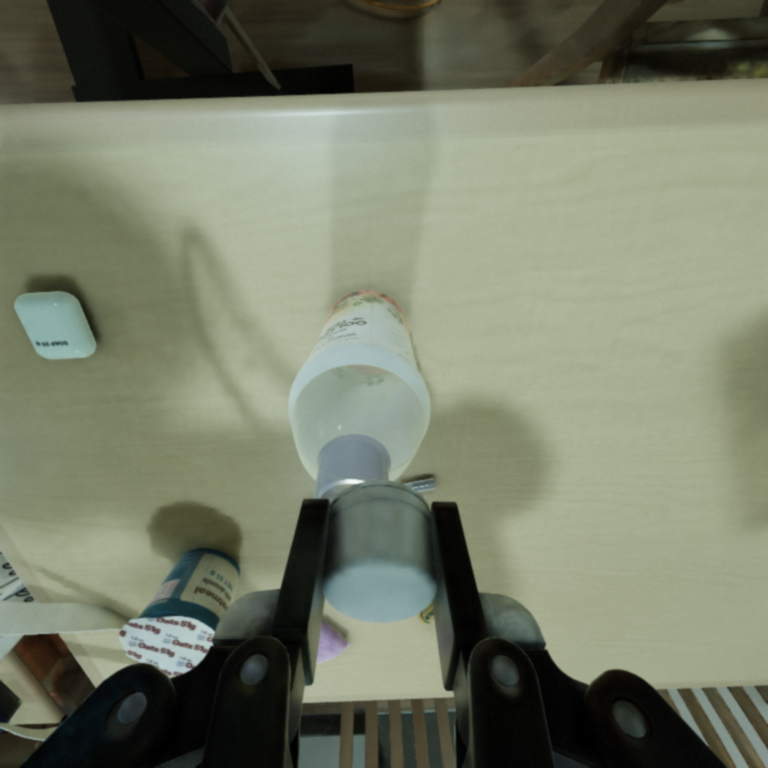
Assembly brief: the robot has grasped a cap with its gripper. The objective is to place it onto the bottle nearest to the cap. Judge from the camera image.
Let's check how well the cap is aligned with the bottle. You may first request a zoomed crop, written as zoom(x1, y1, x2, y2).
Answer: zoom(250, 420, 500, 670)
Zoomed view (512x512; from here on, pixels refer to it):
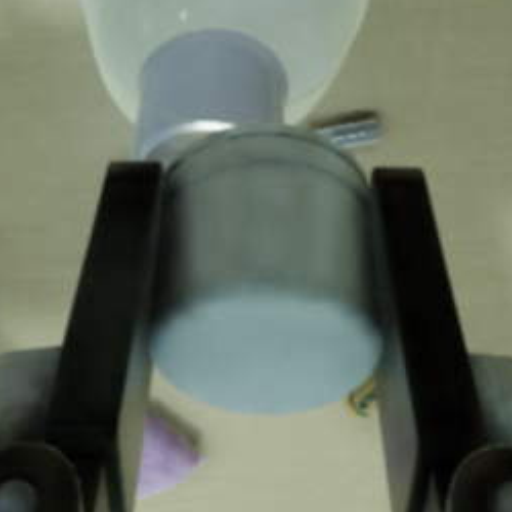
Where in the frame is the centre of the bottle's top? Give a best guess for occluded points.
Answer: (208, 184)
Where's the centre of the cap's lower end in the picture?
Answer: (263, 194)
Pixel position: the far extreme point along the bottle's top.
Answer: (207, 243)
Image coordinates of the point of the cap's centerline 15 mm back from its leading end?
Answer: (262, 288)
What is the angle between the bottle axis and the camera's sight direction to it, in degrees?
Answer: 45
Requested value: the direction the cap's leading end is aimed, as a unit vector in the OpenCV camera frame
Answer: [0.00, -0.52, 0.85]
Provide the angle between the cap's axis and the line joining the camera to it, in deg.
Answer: 52
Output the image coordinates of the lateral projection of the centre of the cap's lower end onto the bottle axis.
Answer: (206, 202)
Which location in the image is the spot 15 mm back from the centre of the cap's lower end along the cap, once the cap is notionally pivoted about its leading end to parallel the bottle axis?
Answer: (264, 281)
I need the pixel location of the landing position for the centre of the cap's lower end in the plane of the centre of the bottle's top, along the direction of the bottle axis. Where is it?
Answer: (263, 177)
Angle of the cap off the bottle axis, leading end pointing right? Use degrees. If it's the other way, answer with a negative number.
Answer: +1
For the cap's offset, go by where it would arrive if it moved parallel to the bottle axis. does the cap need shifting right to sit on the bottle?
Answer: no
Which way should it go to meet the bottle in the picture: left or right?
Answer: Left
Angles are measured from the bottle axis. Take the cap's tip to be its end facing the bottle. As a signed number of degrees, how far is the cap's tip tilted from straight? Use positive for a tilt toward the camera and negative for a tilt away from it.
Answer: +6°
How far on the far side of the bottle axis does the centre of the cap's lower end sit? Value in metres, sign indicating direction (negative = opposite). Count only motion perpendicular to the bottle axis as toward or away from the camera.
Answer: -0.0019
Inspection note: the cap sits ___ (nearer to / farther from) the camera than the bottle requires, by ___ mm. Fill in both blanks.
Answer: Nearer to, 1.9 mm
